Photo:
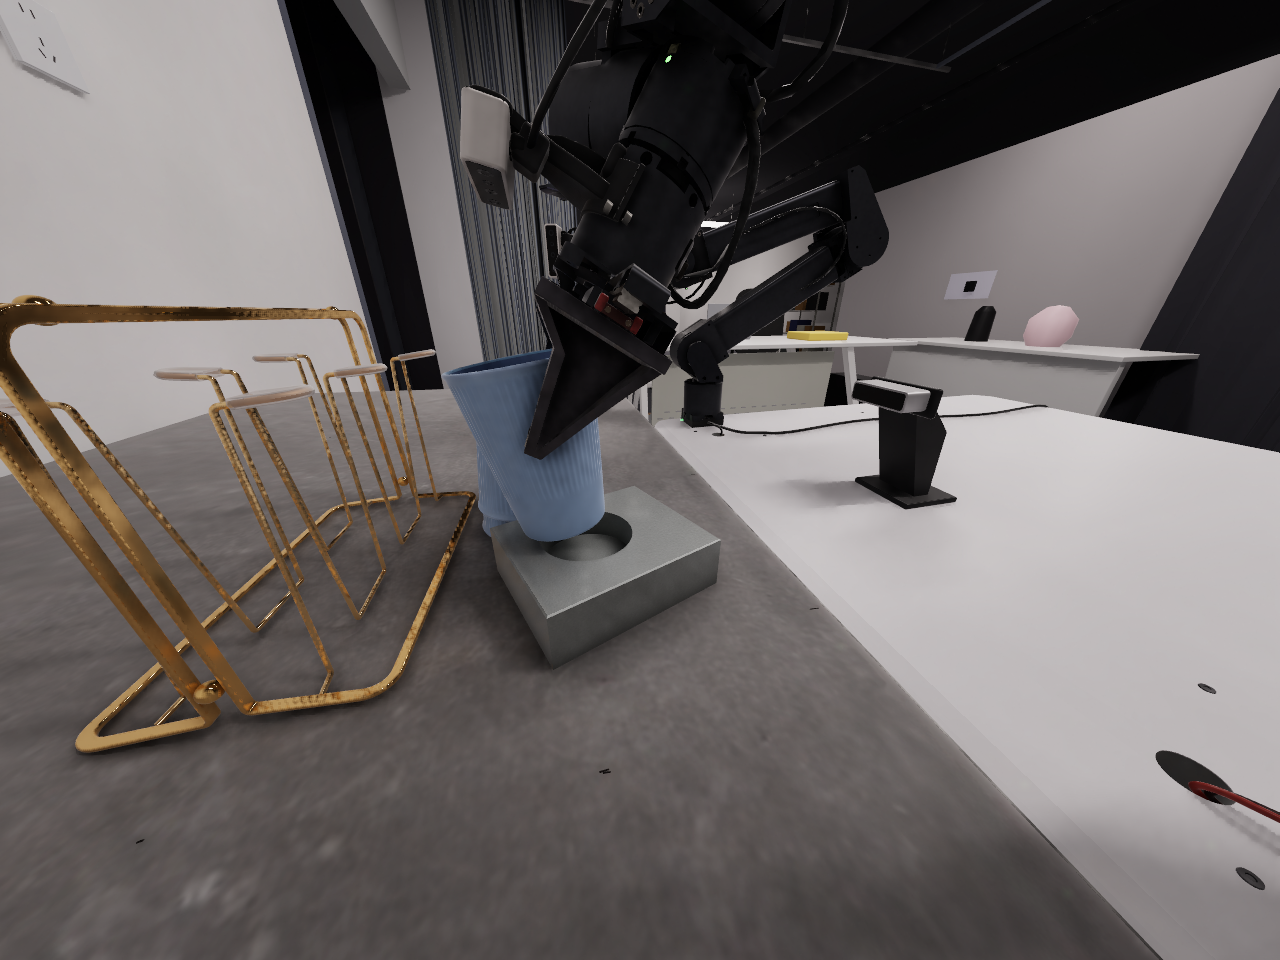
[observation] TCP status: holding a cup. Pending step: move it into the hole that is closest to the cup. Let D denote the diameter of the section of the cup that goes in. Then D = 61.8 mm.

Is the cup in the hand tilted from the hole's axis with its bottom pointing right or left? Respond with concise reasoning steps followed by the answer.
Bottom at [565, 518]
50 mm back along its center line: [545, 451]
If it were straight, that would be at [558, 450]
The difference has a component of 13.5 px left
At about 1.62 px/mm, that's 13.5 / 1.62 = 8.3 mm
Its top leans asin(8.3 / 50) = 10° that way, so its bottom points right
Answer: right

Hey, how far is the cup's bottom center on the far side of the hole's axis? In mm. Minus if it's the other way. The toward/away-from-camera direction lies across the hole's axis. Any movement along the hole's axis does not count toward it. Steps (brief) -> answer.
Bottom at [565, 518], hole at [586, 533]
Gap along the axis ≈ 7.9 mm
Pushed straight in, it lands at [566, 528]
Its miss has a component of 6.8 px away from the camera
Scale that way ≈ 0.77 px/mm
Offset = 6.8 / 0.77 = 8.8 mm
Answer: 8.8

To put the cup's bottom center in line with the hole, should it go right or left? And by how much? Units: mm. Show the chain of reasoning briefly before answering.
Bottom at [565, 518], hole at [586, 533]
Gap along the axis ≈ 7.9 mm
Pushed straight in, it lands at [566, 528]
Its miss has a component of 20.1 px left
Scale that way ≈ 1.47 px/mm
Offset = 20.1 / 1.47 = 13.7 mm
Answer: right, 13.7 mm

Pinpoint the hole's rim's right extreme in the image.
[631, 528]

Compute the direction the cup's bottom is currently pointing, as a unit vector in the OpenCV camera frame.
[0.17, 0.90, 0.41]

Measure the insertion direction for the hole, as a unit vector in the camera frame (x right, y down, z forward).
[0.00, 0.91, 0.41]

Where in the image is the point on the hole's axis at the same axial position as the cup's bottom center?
[585, 523]
